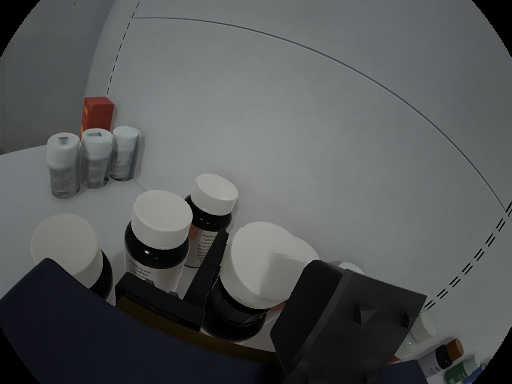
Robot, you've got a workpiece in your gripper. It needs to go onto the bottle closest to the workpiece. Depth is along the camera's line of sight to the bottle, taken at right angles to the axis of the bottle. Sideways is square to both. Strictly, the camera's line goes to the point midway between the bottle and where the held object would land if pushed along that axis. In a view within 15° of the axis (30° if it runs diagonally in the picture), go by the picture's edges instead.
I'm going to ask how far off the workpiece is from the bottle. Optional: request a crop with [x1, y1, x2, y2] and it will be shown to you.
[170, 210, 310, 350]
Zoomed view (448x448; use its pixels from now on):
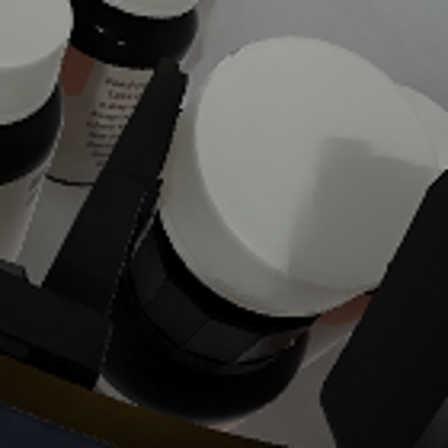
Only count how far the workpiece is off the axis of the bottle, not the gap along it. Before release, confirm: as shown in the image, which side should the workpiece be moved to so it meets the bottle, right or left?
Right
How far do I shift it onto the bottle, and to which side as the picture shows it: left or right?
1.9 mm to the right
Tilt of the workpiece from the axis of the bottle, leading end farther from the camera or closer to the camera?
Farther
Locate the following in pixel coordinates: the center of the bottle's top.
x=250, y=243
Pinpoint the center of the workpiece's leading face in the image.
x=280, y=192
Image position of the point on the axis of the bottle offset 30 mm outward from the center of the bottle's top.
x=322, y=157
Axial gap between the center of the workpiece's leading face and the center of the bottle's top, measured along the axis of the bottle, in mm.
17.0 mm
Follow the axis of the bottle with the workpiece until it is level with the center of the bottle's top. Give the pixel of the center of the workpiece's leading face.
x=243, y=237
